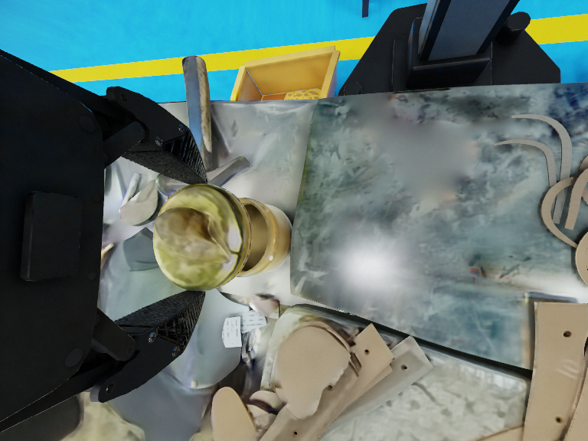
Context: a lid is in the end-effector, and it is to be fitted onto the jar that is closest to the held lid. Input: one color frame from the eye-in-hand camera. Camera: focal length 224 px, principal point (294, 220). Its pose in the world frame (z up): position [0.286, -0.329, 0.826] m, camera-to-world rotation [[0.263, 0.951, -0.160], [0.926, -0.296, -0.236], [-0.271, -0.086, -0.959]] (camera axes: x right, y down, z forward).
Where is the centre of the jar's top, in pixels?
(233, 236)

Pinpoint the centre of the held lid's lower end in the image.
(204, 236)

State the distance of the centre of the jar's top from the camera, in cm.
23.3 cm

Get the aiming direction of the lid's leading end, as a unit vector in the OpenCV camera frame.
[0.25, 0.07, 0.96]

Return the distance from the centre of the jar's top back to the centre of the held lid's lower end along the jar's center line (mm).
44.0

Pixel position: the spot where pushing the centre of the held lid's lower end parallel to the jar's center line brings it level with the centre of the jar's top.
(233, 237)

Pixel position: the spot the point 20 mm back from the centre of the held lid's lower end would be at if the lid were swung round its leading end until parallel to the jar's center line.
(186, 236)

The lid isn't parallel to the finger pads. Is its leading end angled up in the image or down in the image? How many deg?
0 degrees

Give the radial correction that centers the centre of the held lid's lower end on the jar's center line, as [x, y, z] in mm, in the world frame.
[-0.8, 0.3, 0.0]

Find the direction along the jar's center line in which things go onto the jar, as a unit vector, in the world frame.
[0.00, 0.00, -1.00]

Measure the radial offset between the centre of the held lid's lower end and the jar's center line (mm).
0.9
